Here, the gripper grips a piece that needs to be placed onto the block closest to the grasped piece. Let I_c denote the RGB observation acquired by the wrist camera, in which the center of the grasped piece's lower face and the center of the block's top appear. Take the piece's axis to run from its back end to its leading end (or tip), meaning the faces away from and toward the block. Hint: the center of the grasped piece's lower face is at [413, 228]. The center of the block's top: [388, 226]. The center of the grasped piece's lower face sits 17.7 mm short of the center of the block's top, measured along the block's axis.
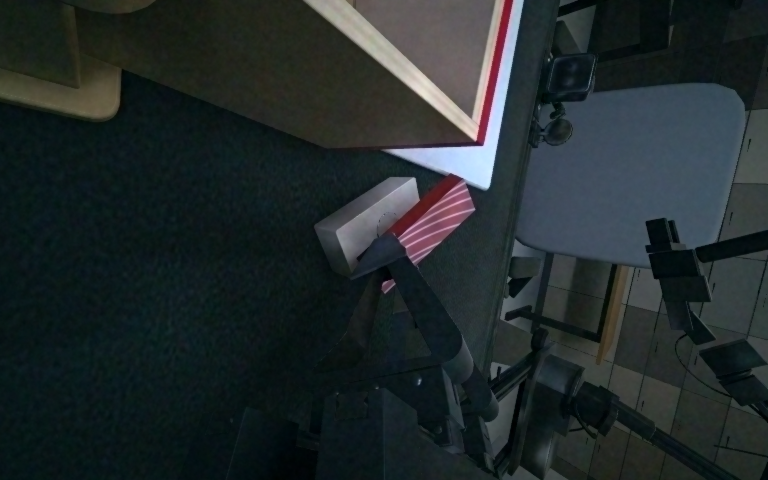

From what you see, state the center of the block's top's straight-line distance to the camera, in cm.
17.7 cm
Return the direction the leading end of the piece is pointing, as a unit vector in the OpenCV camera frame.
[-0.52, -0.38, 0.76]
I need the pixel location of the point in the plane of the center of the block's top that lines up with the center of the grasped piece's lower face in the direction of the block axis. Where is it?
[392, 224]
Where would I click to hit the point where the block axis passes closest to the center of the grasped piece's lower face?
[409, 230]
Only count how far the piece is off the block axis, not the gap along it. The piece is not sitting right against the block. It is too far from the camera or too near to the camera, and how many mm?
Too far from the camera, by 3.1 mm.
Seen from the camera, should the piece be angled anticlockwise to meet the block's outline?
No
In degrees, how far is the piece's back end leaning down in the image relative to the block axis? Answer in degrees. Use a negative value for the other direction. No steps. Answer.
14
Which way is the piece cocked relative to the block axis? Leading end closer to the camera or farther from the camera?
Farther
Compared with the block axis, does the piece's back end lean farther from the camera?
No
